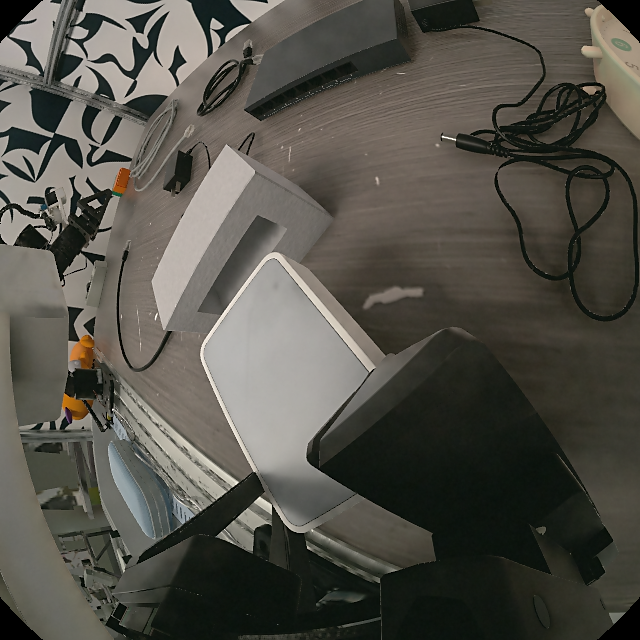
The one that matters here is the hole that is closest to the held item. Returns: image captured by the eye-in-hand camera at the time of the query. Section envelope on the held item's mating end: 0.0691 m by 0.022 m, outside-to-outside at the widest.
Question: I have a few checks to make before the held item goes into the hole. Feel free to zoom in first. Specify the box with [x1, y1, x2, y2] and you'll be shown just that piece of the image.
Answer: [120, 180, 460, 520]
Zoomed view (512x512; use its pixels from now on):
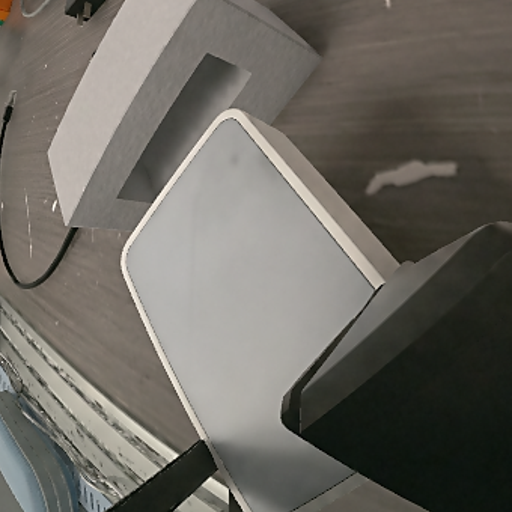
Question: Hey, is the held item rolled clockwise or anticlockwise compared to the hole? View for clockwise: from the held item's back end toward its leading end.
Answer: Clockwise
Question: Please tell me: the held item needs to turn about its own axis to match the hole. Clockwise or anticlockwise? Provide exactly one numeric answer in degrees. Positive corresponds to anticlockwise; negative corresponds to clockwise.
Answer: 6
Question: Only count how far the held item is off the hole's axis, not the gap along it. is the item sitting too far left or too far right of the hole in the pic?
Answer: too far left
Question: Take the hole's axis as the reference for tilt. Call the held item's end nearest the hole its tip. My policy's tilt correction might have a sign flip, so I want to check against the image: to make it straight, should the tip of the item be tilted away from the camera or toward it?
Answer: The tip should be tilted toward the camera.
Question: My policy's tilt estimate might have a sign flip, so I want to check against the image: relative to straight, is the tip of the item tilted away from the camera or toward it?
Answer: The tip is tilted away from the camera.
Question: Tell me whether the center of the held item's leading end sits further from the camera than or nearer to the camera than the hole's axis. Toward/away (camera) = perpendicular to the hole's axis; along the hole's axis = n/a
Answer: Nearer
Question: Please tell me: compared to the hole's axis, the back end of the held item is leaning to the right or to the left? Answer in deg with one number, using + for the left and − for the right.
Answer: -1
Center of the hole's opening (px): (180, 137)
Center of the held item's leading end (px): (190, 191)
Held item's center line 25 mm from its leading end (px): (222, 244)
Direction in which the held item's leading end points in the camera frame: [-0.53, -0.67, 0.52]
